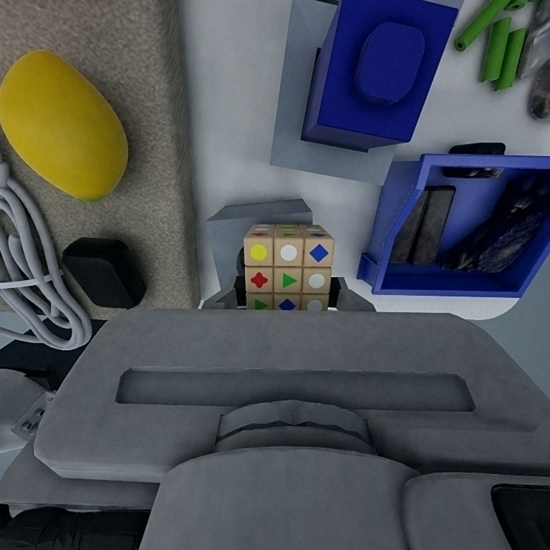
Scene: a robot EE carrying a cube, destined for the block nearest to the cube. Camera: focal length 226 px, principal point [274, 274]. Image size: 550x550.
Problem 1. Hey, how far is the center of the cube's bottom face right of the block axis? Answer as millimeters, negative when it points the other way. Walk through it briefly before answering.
Leading end at [285, 256], block at [264, 265]
Gap along the axis ≈ 4.2 mm
Pushed straight on, it lands at [285, 254]
Its miss has a component of 21.3 px right
Scale that way ≈ 1.08 px/mm
Offset = 21.3 / 1.08 = 19.7 mm
=> 19.7

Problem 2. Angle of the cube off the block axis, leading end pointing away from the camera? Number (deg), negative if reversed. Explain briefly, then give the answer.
Leading end at [285, 256]
50 mm back along its center line: [287, 276]
If it were straight, that would be at [288, 282]
The difference has a component of 6.0 px closer to the camera
At about 1.28 px/mm, that's 6.0 / 1.28 = 4.7 mm
Its tail end leans asin(4.7 / 50) = 5° that way, so its leading end points farther from the camera
=> 5

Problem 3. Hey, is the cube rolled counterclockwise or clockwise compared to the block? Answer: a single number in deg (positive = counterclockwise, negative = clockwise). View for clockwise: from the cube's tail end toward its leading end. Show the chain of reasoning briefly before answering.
Across its leading end, its midline runs from [254, 255] to [317, 256]
Matched to the block, that would run from [254, 258] to [317, 254]
So it's rolled about 5° clockwise
=> -5

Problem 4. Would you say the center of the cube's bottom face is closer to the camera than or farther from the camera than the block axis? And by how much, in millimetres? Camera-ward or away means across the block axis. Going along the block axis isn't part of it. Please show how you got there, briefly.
Leading end at [285, 256], block at [264, 265]
Gap along the axis ≈ 4.2 mm
Pushed straight on, it lands at [285, 254]
Its miss has a component of 11.9 px closer to the camera
Scale that way ≈ 1.0 px/mm
Offset = 11.9 / 1.0 = 11.9 mm
=> Closer, 11.9 mm

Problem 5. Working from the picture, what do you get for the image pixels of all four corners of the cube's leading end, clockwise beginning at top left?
[253, 223], [320, 224], [315, 285], [255, 284]

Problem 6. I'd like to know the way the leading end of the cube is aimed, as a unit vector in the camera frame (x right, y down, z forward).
[0.02, -0.36, 0.93]

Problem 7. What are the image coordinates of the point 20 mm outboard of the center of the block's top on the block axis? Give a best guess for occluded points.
[262, 275]
